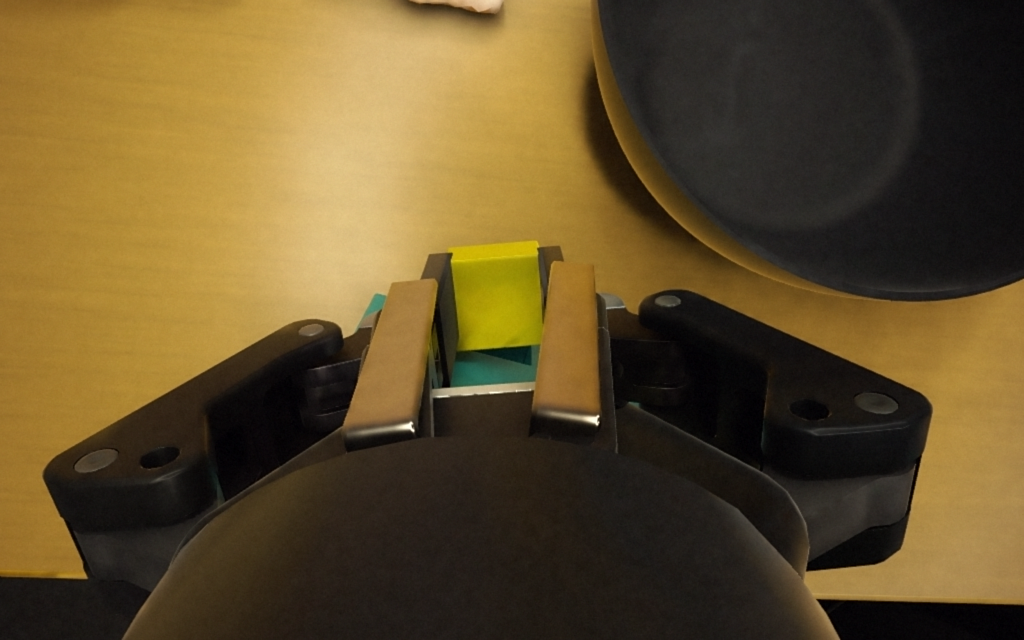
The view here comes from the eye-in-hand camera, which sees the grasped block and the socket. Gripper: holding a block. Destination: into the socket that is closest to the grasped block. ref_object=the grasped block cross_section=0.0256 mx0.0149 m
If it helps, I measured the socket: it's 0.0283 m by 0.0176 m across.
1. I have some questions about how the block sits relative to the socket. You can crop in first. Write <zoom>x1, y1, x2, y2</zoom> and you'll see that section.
<zoom>390, 240, 620, 470</zoom>
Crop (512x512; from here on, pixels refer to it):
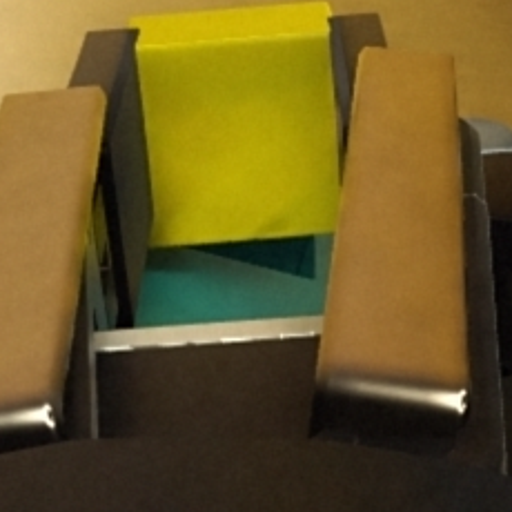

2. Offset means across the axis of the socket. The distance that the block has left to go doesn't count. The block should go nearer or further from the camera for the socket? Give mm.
Further, 11.0 mm.

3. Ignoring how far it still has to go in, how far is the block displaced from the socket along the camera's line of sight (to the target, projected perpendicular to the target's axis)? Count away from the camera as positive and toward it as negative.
-11.0 mm

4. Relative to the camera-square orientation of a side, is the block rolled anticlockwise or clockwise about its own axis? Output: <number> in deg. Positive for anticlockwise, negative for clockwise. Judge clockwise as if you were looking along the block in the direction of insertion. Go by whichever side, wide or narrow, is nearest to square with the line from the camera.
-1.7

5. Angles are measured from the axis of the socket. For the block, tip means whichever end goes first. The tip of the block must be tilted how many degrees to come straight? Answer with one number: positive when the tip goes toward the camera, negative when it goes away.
-2.4°

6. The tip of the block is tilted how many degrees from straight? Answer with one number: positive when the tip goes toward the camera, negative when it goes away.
+2.4°

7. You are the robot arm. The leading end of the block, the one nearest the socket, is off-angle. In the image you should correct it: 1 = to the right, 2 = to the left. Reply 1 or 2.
2

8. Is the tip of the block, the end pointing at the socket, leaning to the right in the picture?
Yes

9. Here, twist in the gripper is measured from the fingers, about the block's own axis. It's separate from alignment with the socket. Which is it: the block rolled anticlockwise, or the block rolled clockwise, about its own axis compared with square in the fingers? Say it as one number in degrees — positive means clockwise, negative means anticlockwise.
-0.7
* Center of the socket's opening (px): [216, 224]
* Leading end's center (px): [245, 219]
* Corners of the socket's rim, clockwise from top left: [123, 171], [314, 221], [315, 280], [108, 227]
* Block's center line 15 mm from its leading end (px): [235, 108]
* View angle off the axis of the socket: 63.6°
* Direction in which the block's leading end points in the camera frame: [0.08, 0.93, 0.35]
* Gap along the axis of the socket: 7.4 mm
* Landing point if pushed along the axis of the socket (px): [231, 268]
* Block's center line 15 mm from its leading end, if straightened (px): [277, 115]
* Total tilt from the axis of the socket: 20.6°
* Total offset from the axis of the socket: 11.6 mm
